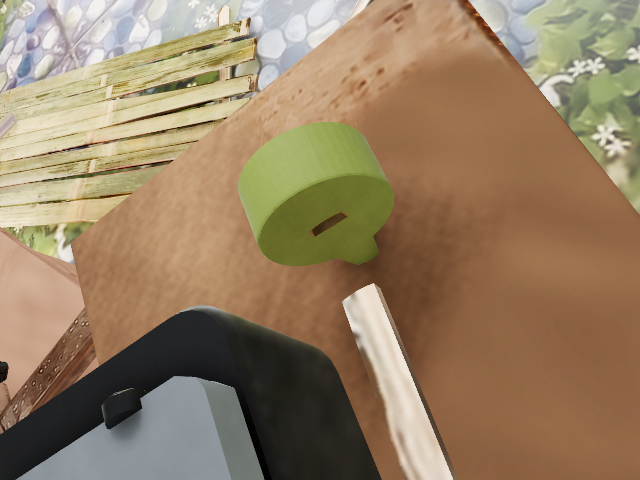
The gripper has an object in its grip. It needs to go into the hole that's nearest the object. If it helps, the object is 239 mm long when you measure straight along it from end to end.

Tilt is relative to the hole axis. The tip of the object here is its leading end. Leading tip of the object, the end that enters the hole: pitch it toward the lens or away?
Toward the lens

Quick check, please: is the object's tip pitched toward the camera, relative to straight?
No

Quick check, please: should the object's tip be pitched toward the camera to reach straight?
Yes

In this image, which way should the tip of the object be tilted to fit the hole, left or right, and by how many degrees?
Left, 2.6 degrees

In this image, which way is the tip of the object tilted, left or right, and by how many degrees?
Right, 2.6 degrees

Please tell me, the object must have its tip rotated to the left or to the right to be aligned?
To the left.
